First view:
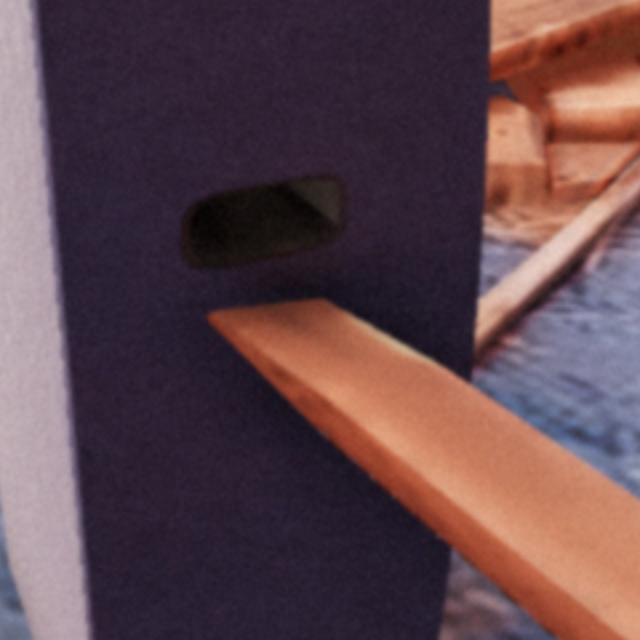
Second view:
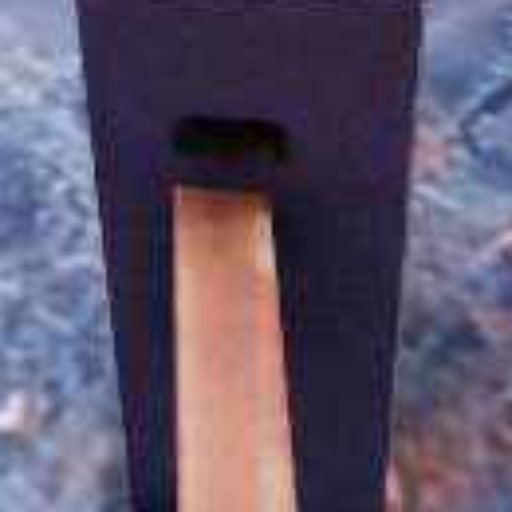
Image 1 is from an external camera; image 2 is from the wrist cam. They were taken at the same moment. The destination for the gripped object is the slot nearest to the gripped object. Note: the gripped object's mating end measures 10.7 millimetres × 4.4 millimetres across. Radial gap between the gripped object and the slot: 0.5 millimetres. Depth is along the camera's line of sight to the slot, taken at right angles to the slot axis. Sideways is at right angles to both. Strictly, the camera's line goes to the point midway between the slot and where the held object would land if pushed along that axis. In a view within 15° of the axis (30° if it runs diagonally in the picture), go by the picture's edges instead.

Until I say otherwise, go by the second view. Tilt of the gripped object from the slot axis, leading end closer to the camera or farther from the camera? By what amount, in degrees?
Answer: Closer, 1°
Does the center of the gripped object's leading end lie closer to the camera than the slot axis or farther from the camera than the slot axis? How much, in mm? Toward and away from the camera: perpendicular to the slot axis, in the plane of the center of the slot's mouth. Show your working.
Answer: The second view: leading end at [221, 192], slot at [229, 139]
The first view: leading end at [268, 309], slot at [265, 222]
Let g be the gap along the axis, d the offset away from the second view's camera, and s the offset to the right in the second view
s ≈ 0.4 mm
In the second view it looks 5.9 mm out along the axis: 0.65 g + 0.76 d = 5.9
In the first view it looks 4.5 mm across the axis (down is positive): 0.79 d - 0.61 s = 4.5
Solving: g = 2.1 mm, d = 6.0 mm
Answer: Farther, 6.0 mm
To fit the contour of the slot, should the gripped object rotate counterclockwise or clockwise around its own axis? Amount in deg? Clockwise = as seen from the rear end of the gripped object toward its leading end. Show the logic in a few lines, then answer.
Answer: Across its leading end, its midline runs from [174, 187] to [267, 198]
Matched to the slot, that would run from [173, 194] to [268, 190]
So it's rolled about 12° clockwise
Answer: Counterclockwise, 12°
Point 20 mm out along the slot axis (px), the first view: [400, 348]
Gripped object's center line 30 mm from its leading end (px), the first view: [557, 541]
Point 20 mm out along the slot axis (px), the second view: [200, 267]
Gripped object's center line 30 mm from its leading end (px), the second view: [228, 409]
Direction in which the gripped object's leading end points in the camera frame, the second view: [-0.01, -0.76, 0.65]
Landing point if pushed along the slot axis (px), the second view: [223, 180]
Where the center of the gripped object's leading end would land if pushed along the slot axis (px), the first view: [257, 297]
